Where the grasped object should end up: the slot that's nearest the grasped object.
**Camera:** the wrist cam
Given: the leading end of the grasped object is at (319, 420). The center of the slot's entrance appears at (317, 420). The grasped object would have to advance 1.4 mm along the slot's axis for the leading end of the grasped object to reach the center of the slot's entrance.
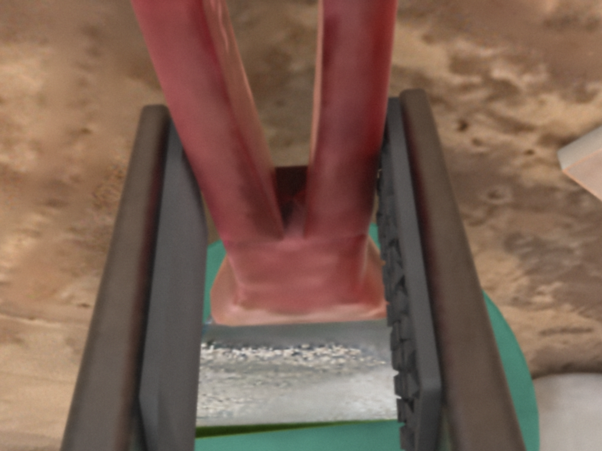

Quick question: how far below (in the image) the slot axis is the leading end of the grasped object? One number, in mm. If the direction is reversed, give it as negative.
0.0

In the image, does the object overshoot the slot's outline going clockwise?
Yes.

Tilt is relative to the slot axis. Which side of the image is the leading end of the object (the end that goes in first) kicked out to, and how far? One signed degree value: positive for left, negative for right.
-2°

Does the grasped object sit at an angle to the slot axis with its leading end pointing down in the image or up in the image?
Down

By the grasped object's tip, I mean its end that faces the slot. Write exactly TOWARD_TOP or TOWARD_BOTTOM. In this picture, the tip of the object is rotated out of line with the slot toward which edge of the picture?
TOWARD_BOTTOM

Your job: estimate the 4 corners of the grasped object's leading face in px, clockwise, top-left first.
(183, 423), (457, 413), (458, 416), (183, 427)

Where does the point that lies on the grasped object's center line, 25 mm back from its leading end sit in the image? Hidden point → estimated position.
(316, 395)

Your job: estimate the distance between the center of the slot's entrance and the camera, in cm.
26.5 cm

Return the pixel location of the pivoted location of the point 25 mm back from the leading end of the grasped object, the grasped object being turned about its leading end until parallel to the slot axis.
(320, 407)
